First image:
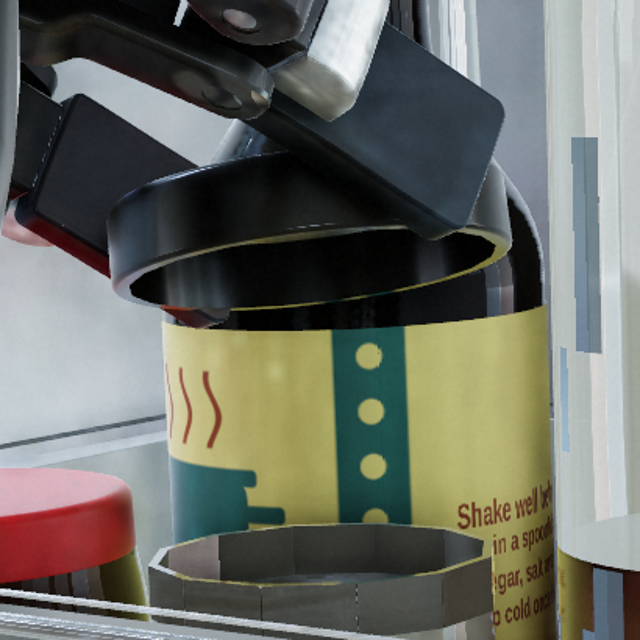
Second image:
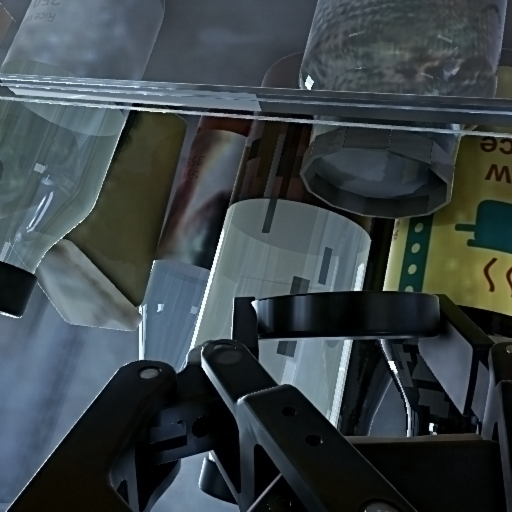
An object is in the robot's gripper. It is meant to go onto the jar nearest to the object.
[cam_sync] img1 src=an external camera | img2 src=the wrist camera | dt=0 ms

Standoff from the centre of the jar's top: 42.5 mm
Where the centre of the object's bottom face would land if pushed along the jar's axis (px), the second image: (366, 183)
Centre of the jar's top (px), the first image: (322, 551)
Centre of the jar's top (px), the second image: (373, 188)
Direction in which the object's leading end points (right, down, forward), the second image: [-0.02, -0.98, 0.18]
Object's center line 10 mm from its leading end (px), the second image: (343, 332)
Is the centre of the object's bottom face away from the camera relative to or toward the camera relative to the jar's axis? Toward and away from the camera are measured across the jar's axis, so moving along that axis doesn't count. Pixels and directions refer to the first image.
Toward
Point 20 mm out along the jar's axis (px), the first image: (317, 419)
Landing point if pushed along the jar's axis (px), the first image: (321, 555)
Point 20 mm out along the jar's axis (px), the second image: (362, 240)
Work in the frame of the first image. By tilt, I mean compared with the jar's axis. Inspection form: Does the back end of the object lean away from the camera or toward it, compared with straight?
The back end leans 16° away from the camera.
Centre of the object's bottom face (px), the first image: (311, 270)
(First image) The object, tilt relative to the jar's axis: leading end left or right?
Right
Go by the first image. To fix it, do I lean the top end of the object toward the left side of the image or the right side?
Right side
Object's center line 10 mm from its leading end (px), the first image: (304, 204)
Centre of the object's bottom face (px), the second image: (341, 300)
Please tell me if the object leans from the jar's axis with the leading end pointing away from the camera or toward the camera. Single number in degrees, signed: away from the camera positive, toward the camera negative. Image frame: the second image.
-8
